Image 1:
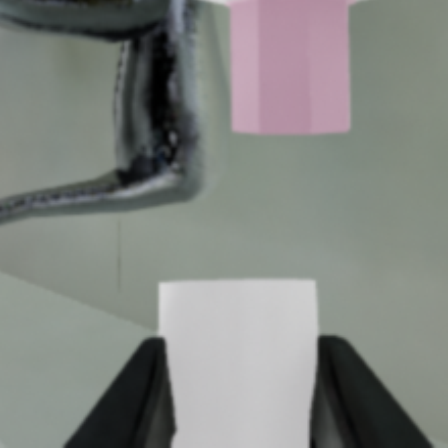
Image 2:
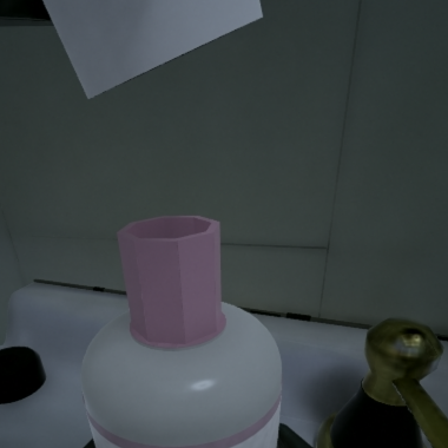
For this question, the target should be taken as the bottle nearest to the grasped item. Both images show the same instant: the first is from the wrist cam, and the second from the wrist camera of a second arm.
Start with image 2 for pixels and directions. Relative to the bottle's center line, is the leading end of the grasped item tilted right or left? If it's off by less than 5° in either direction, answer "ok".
right
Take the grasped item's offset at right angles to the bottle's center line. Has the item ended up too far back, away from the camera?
No
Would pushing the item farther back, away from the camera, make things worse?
No
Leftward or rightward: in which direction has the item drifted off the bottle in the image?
Rightward
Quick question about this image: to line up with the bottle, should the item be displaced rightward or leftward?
It should be displaced leftward.
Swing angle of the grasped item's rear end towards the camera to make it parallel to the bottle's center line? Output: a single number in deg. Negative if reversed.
-6
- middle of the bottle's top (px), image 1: (292, 130)
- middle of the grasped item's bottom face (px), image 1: (237, 282)
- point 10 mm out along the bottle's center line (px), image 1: (293, 196)
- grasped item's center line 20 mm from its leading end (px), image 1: (240, 430)
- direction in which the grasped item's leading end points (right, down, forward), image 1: [-0.02, -0.95, 0.32]
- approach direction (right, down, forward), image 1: [-0.02, -1.00, 0.01]
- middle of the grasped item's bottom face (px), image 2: (171, 60)
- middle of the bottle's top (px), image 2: (168, 226)
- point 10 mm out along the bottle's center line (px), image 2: (162, 165)
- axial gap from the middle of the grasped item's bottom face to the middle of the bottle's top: 22.9 mm
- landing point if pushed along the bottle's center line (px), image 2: (184, 238)
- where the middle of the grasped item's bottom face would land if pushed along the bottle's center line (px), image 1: (235, 131)
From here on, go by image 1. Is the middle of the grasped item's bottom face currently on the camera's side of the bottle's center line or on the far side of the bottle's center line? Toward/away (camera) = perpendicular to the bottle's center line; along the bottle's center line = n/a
camera's side
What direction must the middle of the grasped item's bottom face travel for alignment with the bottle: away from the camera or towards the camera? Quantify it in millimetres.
away, 0.6 mm
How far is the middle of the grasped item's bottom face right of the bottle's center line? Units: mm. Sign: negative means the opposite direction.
-8.7
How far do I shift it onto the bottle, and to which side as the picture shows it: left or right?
8.7 mm to the right
